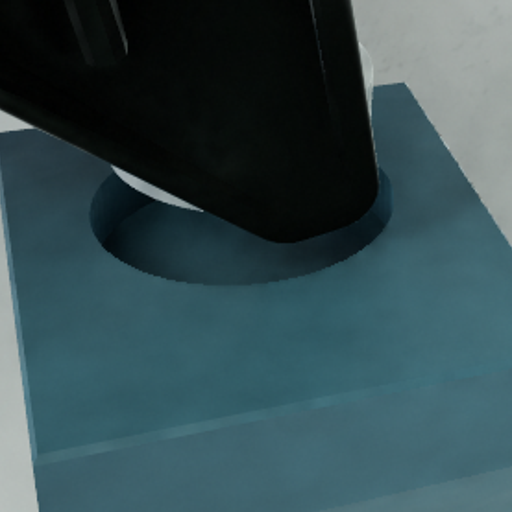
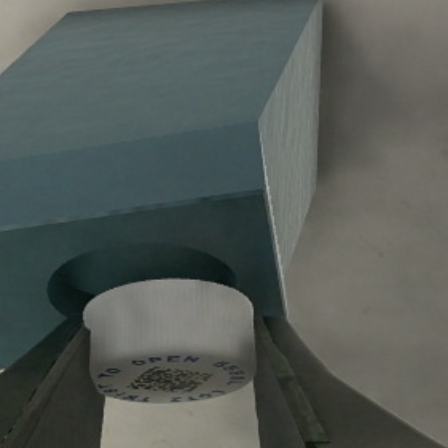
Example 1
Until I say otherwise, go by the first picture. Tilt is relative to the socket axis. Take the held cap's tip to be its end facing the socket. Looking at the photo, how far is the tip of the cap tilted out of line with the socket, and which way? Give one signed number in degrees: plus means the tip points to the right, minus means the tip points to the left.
-4°
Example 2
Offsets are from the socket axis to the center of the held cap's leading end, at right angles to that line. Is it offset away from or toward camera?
Away
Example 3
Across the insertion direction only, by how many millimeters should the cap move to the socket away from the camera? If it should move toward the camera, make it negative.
-4 mm
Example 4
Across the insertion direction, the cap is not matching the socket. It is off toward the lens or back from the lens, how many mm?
Back from the lens, 4 mm.
